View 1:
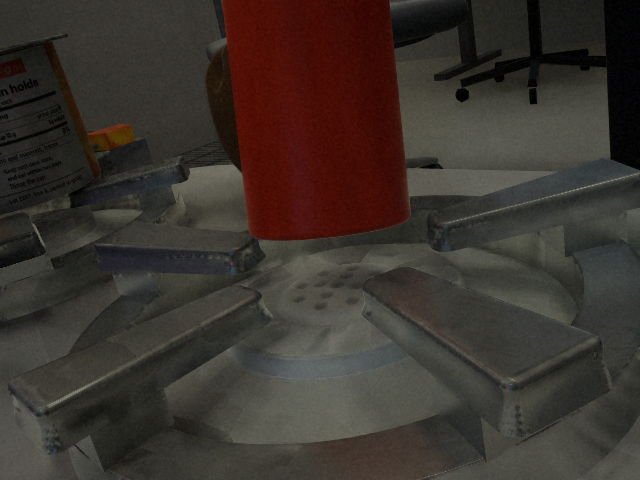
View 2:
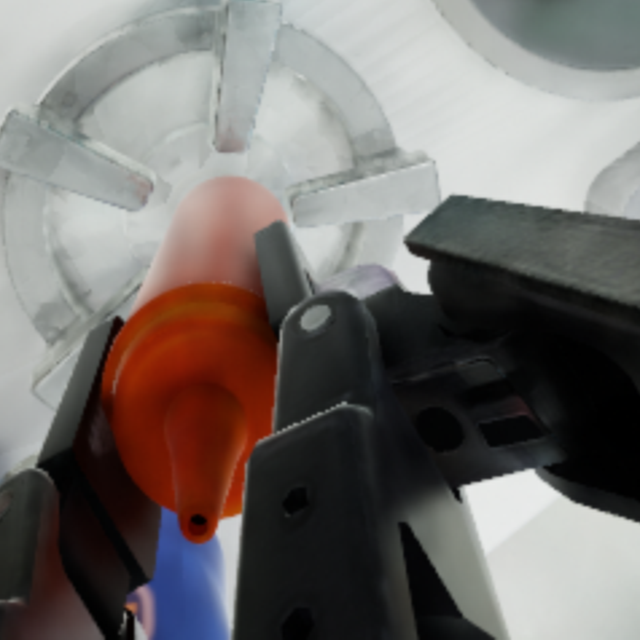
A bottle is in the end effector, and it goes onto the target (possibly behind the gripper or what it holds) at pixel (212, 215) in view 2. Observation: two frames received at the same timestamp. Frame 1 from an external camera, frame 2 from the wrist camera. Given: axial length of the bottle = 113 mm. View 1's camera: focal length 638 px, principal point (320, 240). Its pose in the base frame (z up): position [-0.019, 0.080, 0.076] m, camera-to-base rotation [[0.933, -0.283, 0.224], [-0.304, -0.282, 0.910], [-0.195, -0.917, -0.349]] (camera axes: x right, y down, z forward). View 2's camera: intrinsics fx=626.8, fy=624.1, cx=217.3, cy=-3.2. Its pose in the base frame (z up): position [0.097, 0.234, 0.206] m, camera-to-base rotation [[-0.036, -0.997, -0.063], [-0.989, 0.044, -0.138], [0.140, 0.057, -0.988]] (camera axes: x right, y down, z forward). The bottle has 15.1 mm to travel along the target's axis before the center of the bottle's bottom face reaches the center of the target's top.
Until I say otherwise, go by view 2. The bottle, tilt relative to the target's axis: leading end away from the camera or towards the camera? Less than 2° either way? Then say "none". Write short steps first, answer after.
Leading end at (230, 235)
50 mm back along its center line: (222, 306)
If it were straight, that would be at (267, 336)
The difference has a component of 41.6 px towards the camera
At about 4.38 px/mm, that's 41.6 / 4.38 = 9.5 mm
Its rear end leans asin(9.5 / 50) = 11° that way, so its leading end points away from the camera
Answer: Away
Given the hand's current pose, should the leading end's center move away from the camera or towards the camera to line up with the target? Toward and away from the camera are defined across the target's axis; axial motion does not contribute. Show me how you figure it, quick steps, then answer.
View 2: leading end at (230, 235), target at (212, 215)
View 1: leading end at (330, 227), target at (339, 283)
Let g be the gap along the axis, d the offset away from view 2's camera, and s the offset to the right in view 2
s ≈ 2.8 mm
In view 2 it looks 7.1 mm out along the axis: 0.4 g + 0.92 d - 0.02 s = 7.1
In view 1 it looks 12.5 mm out along the axis: 0.91 g - 0.22 d - 0.36 s = 12.5
Solving: g = 15.1 mm, d = 1.2 mm
Answer: Towards
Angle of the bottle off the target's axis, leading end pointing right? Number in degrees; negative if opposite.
8
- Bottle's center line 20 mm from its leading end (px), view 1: (320, 136)
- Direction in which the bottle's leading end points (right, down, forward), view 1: [0.11, 0.98, 0.14]
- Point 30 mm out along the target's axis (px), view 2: (227, 259)
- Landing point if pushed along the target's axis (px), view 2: (222, 215)
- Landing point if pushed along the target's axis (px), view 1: (342, 288)
